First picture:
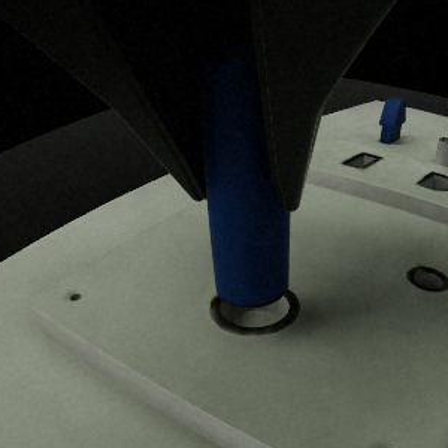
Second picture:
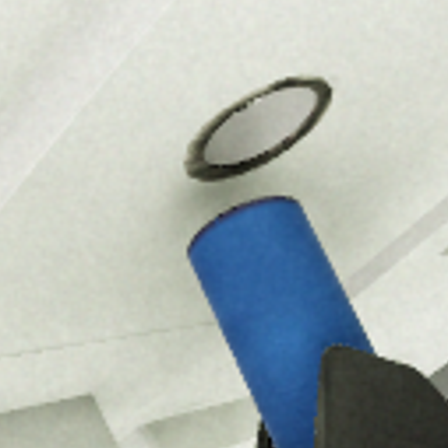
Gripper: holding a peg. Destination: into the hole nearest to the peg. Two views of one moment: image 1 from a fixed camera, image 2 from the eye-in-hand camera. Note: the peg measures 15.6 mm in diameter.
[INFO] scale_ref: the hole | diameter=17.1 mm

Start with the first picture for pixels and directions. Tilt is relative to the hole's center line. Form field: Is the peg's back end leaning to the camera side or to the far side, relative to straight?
The back end leans 5° to the camera side.

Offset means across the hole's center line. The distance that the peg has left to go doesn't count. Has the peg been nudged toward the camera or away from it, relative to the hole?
Toward it

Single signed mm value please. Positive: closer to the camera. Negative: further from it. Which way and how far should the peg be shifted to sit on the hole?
-9
